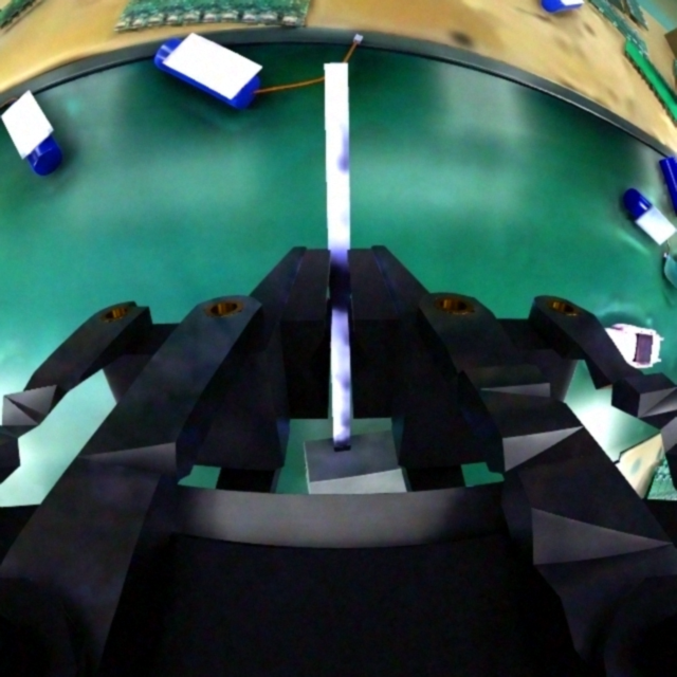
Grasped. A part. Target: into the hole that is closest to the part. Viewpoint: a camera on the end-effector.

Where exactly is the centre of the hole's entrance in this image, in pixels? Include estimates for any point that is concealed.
[342, 448]

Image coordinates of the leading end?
[341, 443]

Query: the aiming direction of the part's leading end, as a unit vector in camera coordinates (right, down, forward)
[0.01, 0.89, 0.46]

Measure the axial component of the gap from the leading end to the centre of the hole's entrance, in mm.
2

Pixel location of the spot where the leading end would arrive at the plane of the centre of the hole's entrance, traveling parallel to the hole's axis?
[341, 445]

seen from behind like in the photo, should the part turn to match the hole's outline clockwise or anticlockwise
anticlockwise

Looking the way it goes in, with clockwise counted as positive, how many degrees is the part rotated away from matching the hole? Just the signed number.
+10

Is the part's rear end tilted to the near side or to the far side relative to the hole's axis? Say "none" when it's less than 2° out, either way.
none

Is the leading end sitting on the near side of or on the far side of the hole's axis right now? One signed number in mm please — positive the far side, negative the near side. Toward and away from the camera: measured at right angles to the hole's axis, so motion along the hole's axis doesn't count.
2

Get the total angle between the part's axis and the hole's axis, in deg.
1
